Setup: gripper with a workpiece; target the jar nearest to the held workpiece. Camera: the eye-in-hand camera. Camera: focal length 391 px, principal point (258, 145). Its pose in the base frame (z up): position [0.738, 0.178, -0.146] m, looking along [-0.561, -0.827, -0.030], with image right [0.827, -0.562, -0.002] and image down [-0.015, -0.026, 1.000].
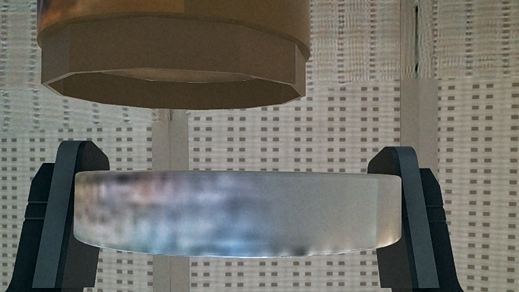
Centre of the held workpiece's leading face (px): (241, 175)
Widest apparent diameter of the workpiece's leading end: 326 px
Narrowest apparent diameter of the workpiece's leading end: 8 px
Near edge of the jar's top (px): (169, 67)
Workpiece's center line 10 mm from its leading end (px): (240, 211)
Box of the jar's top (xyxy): [42, 67, 305, 110]
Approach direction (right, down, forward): [0.00, -1.00, 0.03]
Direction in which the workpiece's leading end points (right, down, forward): [0.01, -1.00, 0.10]
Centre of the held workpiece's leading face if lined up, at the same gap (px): (181, 173)
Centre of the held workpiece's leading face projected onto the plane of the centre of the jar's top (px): (241, 89)

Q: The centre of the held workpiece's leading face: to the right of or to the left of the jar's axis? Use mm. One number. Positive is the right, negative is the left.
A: 17.4

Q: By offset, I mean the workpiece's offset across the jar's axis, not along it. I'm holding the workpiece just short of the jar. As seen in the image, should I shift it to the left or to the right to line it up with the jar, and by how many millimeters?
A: To the left, 17.4 mm

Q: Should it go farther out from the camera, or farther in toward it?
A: Farther out from the camera, 14.4 mm.

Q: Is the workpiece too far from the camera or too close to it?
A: Too close to the camera, by 14.4 mm.

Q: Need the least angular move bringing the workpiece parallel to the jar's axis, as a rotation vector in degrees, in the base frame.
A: [4, -2, 0]

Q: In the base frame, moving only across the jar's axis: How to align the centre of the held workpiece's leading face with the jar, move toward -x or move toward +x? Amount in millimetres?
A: -x, 22.6 mm

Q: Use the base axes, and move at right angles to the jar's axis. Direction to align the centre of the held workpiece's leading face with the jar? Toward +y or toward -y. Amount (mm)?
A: +y, 0.6 mm

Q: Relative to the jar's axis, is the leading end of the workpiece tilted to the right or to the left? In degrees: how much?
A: Right, 1.0 degrees

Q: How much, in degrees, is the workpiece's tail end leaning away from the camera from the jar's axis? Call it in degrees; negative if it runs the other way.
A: -3.9

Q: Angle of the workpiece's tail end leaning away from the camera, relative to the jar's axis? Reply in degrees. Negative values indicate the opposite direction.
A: -3.9

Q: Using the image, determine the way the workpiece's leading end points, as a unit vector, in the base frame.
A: [-0.03, -0.06, -1.00]
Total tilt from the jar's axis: 4.0 degrees
